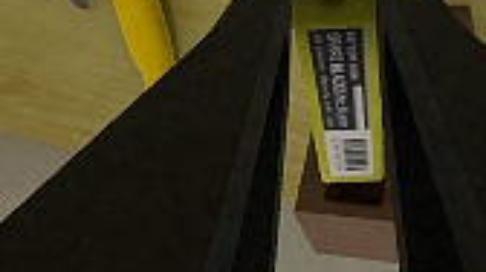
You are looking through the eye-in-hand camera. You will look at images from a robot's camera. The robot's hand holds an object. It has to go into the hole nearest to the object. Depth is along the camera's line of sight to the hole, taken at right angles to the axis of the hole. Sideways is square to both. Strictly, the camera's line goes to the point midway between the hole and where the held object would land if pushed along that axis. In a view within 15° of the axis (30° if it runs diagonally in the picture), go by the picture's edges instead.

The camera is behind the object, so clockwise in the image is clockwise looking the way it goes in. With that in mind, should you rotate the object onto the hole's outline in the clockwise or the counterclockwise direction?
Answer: Rotate it in the clockwise direction.

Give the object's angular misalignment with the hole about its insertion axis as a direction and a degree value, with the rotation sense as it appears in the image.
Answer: anticlockwise 11 deg

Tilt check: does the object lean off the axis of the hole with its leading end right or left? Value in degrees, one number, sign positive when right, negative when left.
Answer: -5

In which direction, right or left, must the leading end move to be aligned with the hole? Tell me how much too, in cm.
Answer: left, 0.2 cm

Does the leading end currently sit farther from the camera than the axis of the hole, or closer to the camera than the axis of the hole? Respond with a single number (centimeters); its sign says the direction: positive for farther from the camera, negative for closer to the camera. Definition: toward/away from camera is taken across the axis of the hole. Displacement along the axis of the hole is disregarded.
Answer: -0.5

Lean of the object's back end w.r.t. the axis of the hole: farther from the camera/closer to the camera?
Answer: closer

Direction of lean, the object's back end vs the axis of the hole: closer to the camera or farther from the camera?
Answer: closer

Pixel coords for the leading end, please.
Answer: [352, 166]

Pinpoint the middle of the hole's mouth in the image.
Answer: [354, 187]

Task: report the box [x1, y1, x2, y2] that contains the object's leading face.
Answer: [321, 149, 383, 184]

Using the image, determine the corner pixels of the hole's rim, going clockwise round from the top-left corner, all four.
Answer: [329, 168], [386, 173], [382, 207], [323, 201]

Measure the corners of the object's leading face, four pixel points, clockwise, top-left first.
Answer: [321, 152], [381, 149], [383, 181], [322, 184]

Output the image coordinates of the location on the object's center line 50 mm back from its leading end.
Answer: [344, 90]

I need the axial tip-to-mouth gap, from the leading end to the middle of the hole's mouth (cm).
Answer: 1.8 cm

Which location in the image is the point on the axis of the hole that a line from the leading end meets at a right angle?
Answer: [341, 153]

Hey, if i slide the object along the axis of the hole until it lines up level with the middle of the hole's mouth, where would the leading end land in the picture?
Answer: [365, 200]
